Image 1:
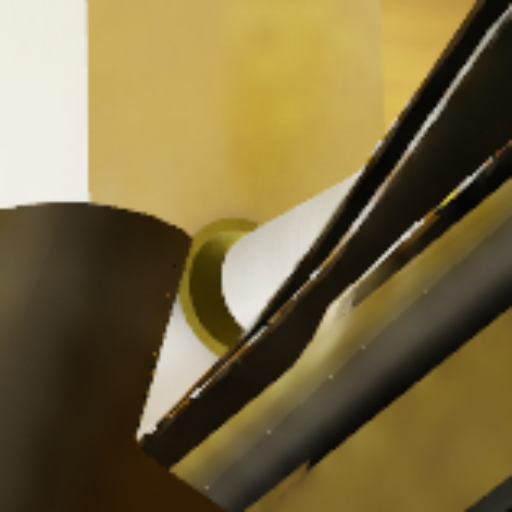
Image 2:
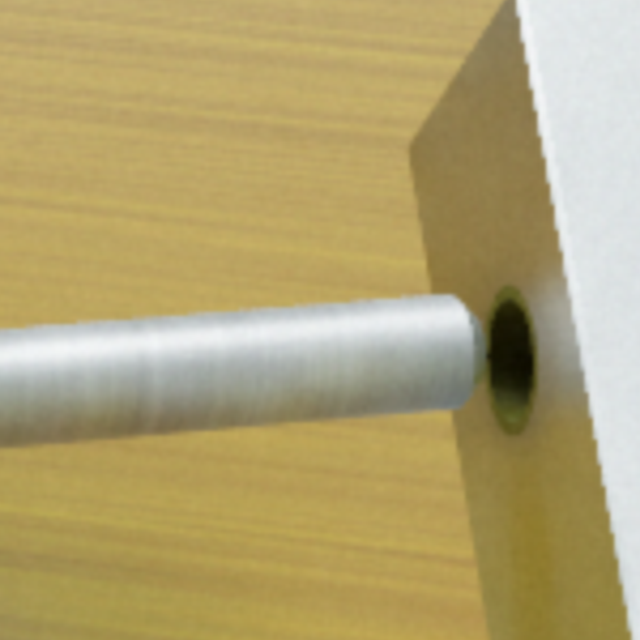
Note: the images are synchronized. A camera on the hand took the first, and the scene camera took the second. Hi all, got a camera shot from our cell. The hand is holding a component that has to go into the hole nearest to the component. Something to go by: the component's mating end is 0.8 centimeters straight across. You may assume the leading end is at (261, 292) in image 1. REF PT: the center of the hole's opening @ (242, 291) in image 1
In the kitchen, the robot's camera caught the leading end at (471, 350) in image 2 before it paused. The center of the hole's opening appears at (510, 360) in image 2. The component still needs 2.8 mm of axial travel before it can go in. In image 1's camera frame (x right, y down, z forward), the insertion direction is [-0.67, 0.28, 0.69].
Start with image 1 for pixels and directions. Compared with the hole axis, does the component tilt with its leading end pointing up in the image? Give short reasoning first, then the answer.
Leading end at (261, 292)
10 mm back along its center line: (339, 251)
If it were straight, that would be at (344, 260)
The difference has a component of 10.3 px up in the image
At about 14.98 px/mm, that's 10.3 / 14.98 = 0.7 mm
Its tail end leans asin(0.7 / 10) = 4° that way, so its leading end points down in the image
Final answer: No

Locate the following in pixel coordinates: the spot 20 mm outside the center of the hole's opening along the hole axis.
(412, 224)

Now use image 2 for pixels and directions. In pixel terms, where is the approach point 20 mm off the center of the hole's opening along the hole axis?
(232, 371)

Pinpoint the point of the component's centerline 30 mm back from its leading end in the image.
(57, 384)

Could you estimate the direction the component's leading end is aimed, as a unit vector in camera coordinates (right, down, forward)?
[0.97, -0.09, 0.22]

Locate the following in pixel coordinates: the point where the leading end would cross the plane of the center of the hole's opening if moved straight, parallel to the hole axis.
(510, 348)

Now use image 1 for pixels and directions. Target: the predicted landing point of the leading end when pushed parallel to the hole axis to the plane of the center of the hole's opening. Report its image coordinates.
(238, 301)
